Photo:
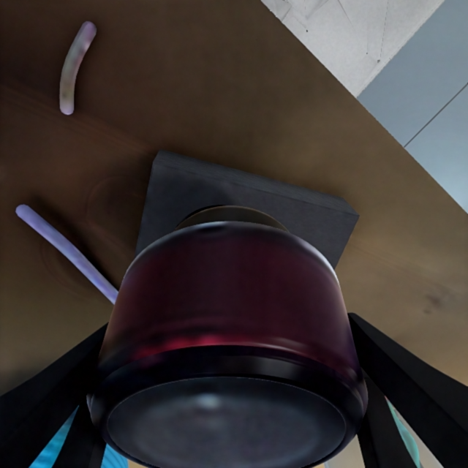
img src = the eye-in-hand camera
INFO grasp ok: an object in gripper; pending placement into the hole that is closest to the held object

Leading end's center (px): (232, 253)
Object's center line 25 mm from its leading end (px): (230, 305)
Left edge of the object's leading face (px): (170, 254)
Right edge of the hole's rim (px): (272, 248)
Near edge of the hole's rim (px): (216, 204)
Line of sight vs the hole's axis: 29 degrees
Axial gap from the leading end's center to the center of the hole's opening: 38.1 mm
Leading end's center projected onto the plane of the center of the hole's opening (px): (227, 214)

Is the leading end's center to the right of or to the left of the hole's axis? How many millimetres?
4.7 mm right

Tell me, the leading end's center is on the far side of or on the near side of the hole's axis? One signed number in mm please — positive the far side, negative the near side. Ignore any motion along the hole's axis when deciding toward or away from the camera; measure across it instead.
-19.9

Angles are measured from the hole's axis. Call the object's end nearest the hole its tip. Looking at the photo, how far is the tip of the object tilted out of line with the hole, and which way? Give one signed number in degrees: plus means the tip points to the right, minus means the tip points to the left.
5°

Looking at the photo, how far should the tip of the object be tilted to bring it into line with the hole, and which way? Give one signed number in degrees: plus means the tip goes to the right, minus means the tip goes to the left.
-5°

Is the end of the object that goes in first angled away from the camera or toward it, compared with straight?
toward

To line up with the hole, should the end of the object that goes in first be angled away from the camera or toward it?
away
